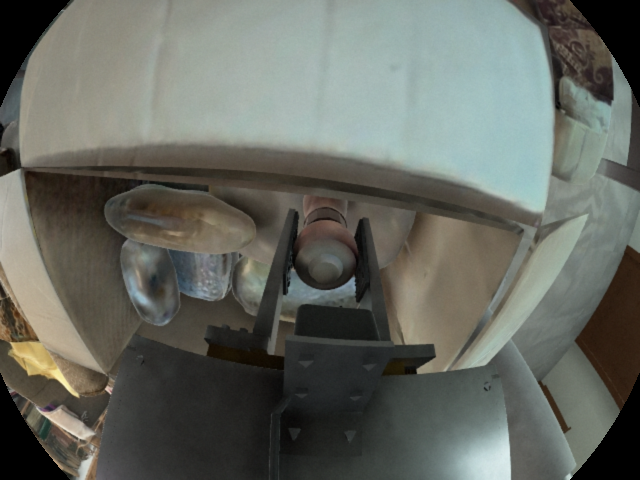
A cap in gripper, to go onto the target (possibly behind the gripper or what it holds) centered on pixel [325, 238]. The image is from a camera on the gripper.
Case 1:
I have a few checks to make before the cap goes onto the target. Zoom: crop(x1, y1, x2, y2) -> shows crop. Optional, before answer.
crop(250, 190, 360, 300)
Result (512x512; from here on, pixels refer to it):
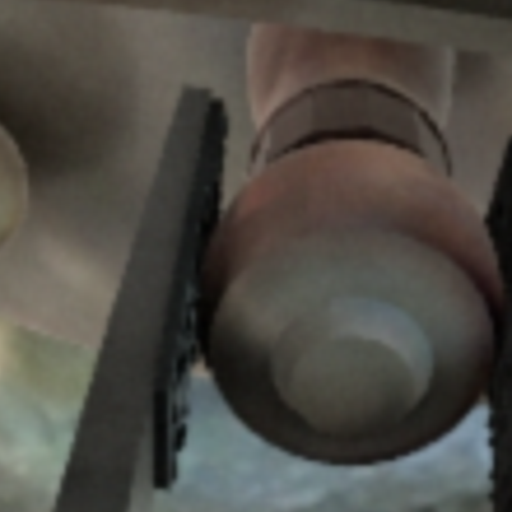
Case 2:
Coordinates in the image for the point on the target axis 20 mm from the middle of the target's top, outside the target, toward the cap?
(348, 284)
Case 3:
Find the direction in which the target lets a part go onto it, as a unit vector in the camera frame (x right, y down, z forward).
[0.02, -0.44, 0.90]
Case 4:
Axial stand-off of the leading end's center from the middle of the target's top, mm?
23.8 mm
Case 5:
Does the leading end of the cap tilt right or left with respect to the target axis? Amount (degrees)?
0.6 deg left
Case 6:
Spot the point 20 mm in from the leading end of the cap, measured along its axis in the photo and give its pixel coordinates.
(351, 341)
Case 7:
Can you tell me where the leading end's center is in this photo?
(350, 265)
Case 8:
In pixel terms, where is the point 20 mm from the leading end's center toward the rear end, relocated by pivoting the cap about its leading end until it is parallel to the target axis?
(350, 338)
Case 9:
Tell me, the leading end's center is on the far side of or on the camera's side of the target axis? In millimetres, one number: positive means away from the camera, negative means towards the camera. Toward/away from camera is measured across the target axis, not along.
-5.2
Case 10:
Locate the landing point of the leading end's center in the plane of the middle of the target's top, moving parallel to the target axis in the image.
(350, 196)
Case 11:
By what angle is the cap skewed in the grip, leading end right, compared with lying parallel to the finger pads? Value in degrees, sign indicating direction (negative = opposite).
-0.4
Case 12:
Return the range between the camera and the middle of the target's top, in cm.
18.1 cm
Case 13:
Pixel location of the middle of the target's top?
(349, 225)
